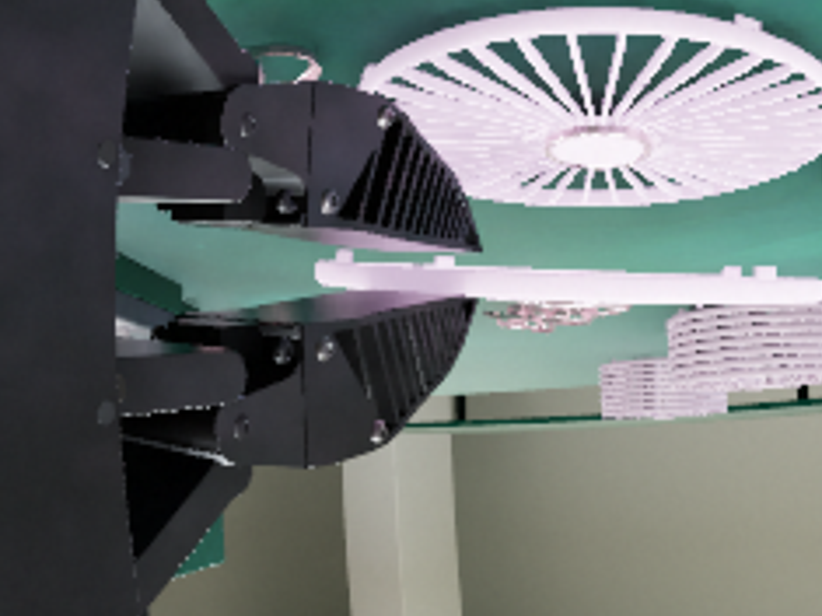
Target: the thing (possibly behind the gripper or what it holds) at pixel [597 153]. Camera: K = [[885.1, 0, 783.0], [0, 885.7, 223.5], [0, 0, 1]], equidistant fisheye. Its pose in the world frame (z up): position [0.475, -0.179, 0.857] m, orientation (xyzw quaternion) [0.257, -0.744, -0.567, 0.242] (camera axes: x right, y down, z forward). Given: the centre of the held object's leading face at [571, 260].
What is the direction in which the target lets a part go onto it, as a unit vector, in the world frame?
[0.00, 0.00, -1.00]

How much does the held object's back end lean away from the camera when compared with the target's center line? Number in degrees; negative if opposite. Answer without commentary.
+12

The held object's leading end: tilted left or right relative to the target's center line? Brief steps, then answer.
Leading end at [571, 260]
10 mm back along its center line: [570, 296]
If it were straight, that would be at [572, 296]
The difference has a component of 2.0 px left
At about 3.57 px/mm, that's 2.0 / 3.57 = 0.6 mm
Its back end leans asin(0.6 / 10) = 3° that way, so its leading end points right
Answer: right

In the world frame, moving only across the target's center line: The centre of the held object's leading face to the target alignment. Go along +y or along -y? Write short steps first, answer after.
Move right ≈ 7.8 mm, along [-0.88, -0.48, 0.00]
Move farther from the camera ≈ -2.4 mm, along [-0.48, 0.88, 0.00]
y: 7.8 × -0.48 + -2.4 × 0.88 = -5.9 mm
Answer: -y

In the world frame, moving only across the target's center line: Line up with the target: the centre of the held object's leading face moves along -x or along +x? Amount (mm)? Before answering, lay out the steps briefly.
Move right ≈ 7.8 mm, along [-0.88, -0.48, 0.00]
Move farther from the camera ≈ -2.4 mm, along [-0.48, 0.88, 0.00]
x: 7.8 × -0.88 + -2.4 × -0.48 = -5.7 mm
Answer: 5.7 mm -x

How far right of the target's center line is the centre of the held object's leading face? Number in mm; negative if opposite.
-7.8

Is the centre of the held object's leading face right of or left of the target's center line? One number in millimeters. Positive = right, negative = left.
-7.8

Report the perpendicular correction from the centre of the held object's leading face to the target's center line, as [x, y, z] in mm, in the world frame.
[-5.7, -5.9, 0.0]

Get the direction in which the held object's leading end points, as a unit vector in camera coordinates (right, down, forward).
[0.03, -1.00, 0.06]

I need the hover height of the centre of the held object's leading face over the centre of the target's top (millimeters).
30.6

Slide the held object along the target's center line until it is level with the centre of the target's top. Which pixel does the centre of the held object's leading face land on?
[570, 156]
